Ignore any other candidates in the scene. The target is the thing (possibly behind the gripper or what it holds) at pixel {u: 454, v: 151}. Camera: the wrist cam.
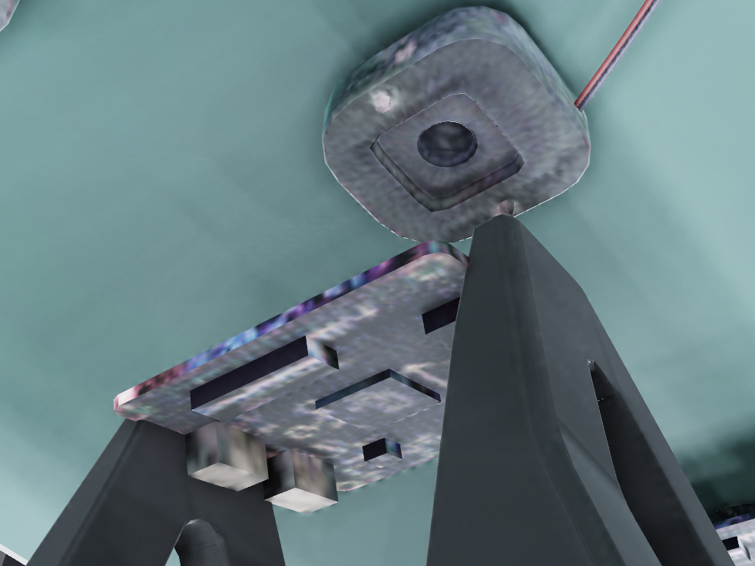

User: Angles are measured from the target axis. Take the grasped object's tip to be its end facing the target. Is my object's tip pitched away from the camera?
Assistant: No.

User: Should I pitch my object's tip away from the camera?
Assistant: Yes.

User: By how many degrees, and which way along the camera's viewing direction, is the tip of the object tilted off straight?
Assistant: 14° toward the camera

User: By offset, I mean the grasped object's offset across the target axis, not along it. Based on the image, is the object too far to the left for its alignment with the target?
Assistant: Yes

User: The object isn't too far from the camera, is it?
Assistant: Yes, it is.

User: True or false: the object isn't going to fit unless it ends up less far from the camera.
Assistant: True

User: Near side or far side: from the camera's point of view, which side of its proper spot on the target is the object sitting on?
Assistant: Far side

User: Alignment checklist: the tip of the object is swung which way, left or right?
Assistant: left
